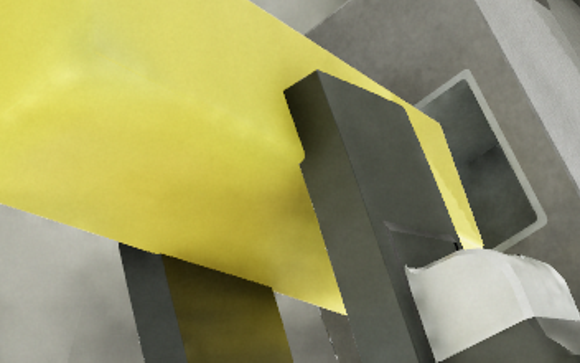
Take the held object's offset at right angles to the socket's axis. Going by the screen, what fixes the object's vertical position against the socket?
Bring it higher
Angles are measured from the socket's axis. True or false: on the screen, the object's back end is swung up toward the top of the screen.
True
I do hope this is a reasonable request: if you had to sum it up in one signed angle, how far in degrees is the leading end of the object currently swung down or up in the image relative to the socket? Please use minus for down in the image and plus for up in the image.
-8°
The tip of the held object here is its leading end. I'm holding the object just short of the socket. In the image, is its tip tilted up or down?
Down
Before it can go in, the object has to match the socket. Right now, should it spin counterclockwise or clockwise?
counterclockwise
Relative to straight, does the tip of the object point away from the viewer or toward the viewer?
toward
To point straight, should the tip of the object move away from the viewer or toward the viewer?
away
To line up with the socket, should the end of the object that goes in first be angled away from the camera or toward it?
away
